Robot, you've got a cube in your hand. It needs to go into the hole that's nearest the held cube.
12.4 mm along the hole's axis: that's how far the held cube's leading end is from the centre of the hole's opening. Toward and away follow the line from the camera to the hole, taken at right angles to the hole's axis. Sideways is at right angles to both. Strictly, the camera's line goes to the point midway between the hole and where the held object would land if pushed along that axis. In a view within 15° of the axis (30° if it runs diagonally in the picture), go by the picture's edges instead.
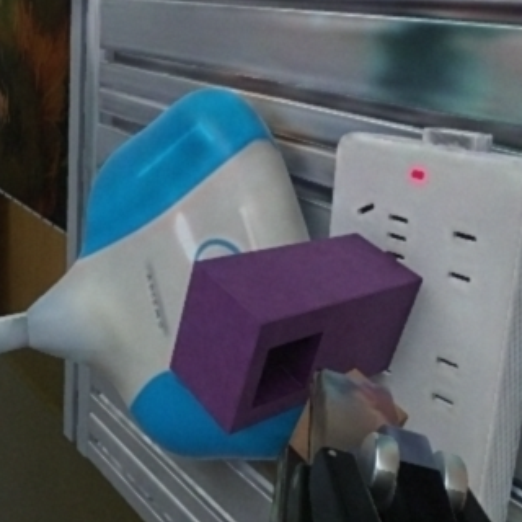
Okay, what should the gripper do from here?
Swing the cube's back end 8° towards the camera, pivoting on its leading end. Move the cube 4.9 mm towards the camera. Then push it straight in.
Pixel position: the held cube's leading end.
[322, 404]
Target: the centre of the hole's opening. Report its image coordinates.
[287, 369]
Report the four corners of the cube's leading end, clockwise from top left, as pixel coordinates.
[311, 391], [356, 367], [331, 416], [287, 443]
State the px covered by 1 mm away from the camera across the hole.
1.8
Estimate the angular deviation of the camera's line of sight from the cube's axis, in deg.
72°
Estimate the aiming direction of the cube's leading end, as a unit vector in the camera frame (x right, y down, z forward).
[-0.68, -0.53, 0.51]
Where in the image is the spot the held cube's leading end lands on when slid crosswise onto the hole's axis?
[317, 398]
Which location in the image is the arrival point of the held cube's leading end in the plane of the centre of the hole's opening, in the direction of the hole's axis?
[293, 376]
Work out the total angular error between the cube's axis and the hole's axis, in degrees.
8°
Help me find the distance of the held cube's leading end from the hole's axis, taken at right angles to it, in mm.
4.9 mm
